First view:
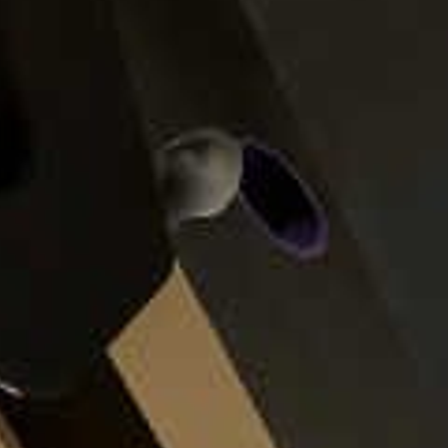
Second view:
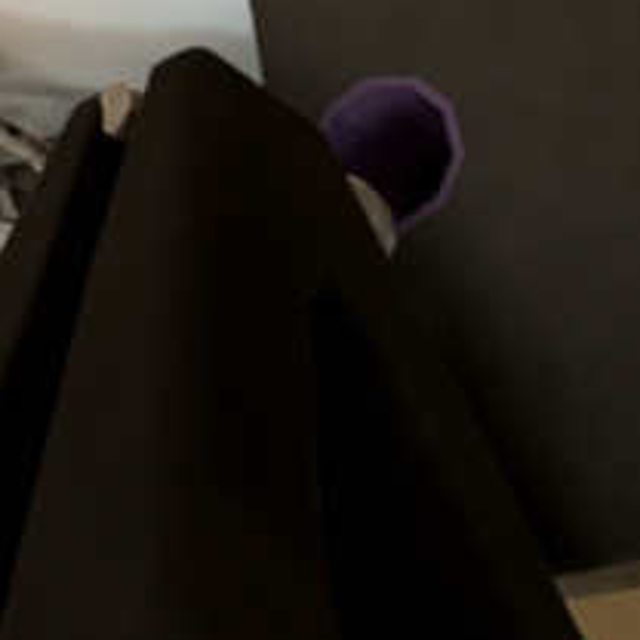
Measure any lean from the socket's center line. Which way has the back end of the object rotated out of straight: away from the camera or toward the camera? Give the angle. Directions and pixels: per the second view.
Away from the camera, 12°
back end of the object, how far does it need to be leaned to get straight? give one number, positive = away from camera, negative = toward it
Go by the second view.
-12°
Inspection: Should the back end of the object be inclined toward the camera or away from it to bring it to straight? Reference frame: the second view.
The back end should be inclined 12° toward the camera.
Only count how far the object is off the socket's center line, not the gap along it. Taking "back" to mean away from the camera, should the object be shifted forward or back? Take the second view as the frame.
back
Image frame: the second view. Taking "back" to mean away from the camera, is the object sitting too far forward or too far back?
too far forward
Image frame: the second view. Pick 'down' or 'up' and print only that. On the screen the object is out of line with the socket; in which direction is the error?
down
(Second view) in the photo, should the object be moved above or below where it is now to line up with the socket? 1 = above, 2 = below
1
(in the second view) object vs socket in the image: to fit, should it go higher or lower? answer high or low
high
